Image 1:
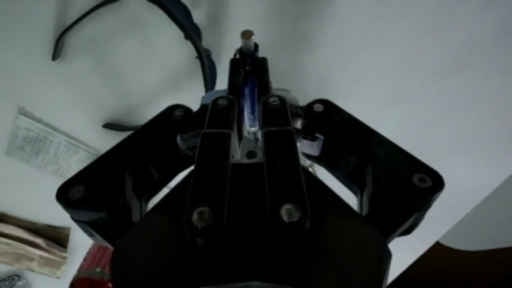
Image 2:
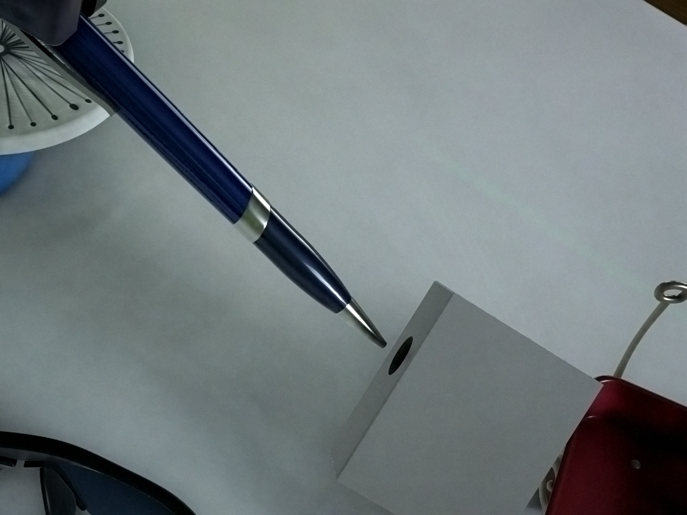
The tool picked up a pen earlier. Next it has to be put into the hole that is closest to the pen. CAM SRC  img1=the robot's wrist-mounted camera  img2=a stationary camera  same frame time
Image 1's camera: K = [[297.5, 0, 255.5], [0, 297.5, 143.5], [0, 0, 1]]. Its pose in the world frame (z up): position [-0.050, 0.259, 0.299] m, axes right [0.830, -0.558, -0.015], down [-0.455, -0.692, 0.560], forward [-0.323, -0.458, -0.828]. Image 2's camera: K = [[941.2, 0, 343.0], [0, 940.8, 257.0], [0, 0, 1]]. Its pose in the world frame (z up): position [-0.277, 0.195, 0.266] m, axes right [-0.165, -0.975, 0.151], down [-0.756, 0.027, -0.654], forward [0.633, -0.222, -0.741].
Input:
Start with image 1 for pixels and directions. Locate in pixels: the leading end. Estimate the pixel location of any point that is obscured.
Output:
(255, 148)
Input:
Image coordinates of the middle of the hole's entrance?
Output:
(251, 154)
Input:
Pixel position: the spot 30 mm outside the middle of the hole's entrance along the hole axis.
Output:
(247, 133)
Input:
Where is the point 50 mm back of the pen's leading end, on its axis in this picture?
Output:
(253, 124)
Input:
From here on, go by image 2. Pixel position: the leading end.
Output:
(384, 345)
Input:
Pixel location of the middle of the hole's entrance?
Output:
(400, 355)
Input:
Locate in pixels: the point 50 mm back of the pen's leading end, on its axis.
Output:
(248, 211)
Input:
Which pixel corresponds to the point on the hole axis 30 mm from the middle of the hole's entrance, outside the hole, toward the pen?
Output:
(299, 294)
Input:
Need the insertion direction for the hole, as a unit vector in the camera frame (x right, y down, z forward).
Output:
[0.85, 0.52, 0.12]
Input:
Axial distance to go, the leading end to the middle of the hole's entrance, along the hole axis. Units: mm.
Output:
3.6 mm
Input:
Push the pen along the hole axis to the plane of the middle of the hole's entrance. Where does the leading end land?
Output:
(396, 352)
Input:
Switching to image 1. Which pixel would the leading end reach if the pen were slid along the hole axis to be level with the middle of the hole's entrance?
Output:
(255, 150)
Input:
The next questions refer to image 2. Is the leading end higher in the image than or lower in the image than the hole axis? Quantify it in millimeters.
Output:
0.0 mm
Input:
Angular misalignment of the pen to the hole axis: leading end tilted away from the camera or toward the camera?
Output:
away
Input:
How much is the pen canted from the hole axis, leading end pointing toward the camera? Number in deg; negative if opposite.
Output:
-11
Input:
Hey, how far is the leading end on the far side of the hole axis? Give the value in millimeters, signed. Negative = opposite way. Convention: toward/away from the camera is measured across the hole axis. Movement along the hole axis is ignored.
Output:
6.2
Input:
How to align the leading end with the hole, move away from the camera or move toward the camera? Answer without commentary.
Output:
toward
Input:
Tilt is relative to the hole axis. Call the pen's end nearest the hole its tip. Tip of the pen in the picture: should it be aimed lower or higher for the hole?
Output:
higher
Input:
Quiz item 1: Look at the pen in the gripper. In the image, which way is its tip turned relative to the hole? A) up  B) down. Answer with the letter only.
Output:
B
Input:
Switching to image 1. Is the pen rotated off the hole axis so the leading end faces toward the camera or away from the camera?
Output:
away
